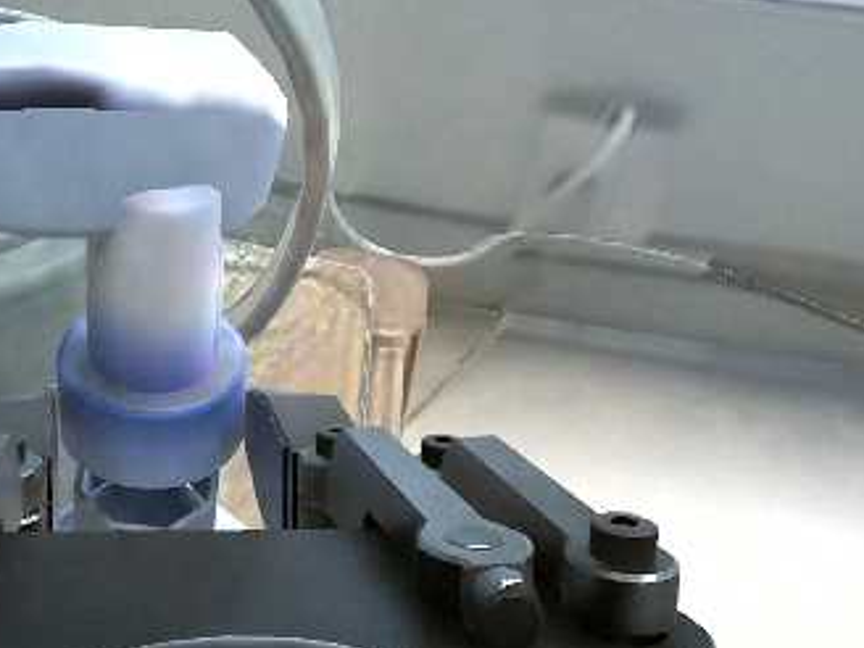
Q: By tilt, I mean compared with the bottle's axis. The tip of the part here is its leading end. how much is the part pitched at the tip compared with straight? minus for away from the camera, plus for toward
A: +5°

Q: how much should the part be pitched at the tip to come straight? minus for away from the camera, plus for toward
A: -5°

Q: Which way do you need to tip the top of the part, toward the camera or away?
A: toward

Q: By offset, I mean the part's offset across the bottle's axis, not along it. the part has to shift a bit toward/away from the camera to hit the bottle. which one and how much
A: toward, 4 mm

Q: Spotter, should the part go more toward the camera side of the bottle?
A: Yes

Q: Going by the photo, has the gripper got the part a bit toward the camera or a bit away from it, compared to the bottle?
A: A bit away from the camera, 4 mm.
